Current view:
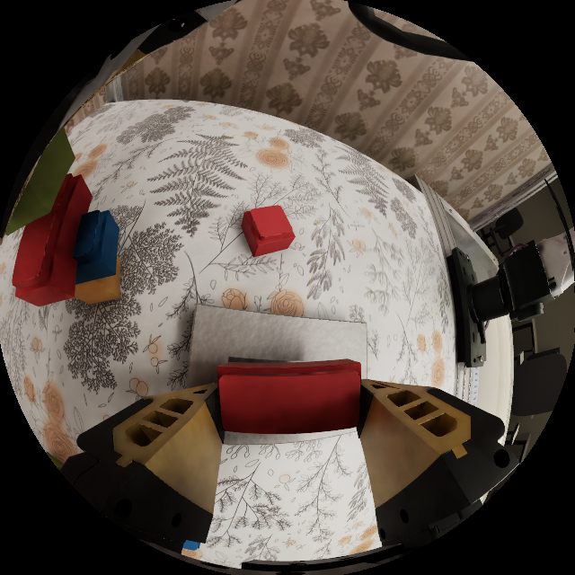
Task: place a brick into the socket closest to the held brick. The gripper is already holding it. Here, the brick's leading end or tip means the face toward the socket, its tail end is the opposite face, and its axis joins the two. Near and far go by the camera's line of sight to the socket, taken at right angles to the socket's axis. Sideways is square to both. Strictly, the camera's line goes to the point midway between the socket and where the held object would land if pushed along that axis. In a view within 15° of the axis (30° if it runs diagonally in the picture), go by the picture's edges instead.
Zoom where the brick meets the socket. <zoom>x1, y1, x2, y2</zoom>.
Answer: <zoom>190, 320, 410, 540</zoom>
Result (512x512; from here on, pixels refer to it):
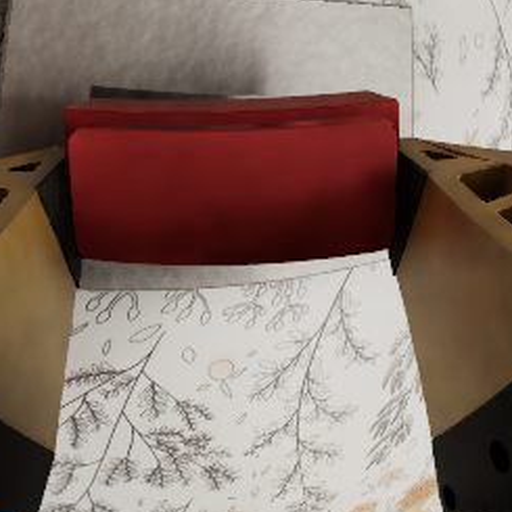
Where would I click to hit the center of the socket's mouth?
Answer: [215, 156]
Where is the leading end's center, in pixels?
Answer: [232, 166]
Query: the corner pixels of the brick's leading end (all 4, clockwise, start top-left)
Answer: [90, 97], [370, 89], [371, 217], [97, 225]
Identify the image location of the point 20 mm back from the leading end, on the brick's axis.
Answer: [233, 194]
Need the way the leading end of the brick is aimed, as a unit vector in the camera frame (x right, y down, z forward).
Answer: [0.00, 0.25, 0.97]
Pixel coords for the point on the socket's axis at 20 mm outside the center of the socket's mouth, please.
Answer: [242, 170]
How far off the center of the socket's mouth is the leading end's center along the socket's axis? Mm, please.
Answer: 16.1 mm
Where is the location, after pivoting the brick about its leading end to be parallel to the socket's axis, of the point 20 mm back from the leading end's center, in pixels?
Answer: [268, 183]
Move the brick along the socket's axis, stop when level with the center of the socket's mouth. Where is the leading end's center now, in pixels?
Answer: [212, 156]
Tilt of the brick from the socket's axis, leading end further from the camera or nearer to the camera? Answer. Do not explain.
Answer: further
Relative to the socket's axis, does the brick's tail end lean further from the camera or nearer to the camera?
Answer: nearer
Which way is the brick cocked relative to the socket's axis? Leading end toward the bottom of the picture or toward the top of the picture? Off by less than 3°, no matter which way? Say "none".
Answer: up
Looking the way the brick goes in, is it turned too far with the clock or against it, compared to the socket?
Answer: Against it
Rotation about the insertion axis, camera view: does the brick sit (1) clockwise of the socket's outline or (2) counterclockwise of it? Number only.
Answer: 2
